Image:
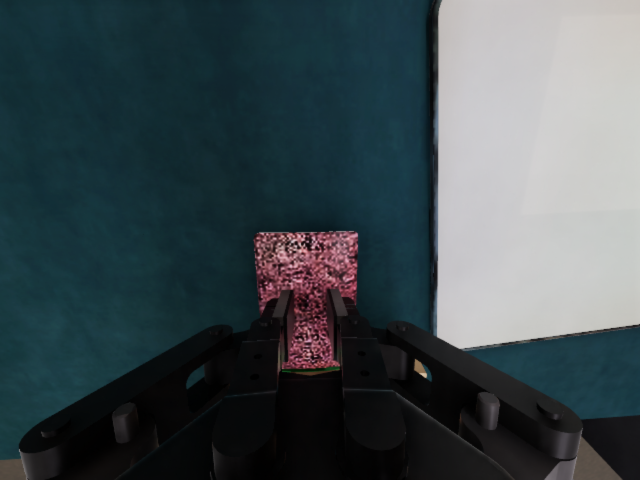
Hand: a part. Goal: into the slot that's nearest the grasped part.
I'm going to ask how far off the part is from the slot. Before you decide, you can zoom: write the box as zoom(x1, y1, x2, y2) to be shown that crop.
zoom(190, 210, 380, 400)
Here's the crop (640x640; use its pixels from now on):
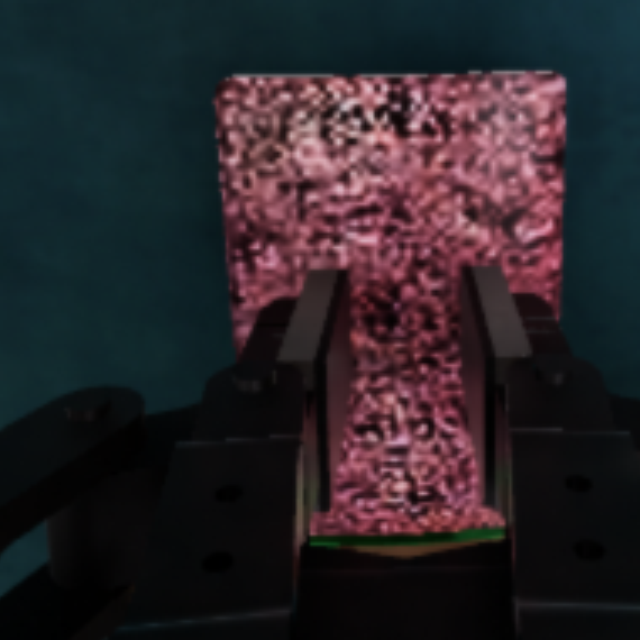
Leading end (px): [402, 529]
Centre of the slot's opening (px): [398, 535]
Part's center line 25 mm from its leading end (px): [399, 413]
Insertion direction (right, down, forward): [0.00, 0.94, 0.33]
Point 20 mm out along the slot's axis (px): [396, 447]
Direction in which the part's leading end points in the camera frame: [0.01, 0.96, 0.27]
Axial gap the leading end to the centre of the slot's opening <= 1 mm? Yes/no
Yes
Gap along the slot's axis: 0.7 mm
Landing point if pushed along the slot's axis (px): [402, 532]
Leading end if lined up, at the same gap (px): [398, 532]
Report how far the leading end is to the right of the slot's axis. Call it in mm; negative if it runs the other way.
0.6
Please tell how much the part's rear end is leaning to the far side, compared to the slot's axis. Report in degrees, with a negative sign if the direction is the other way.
4
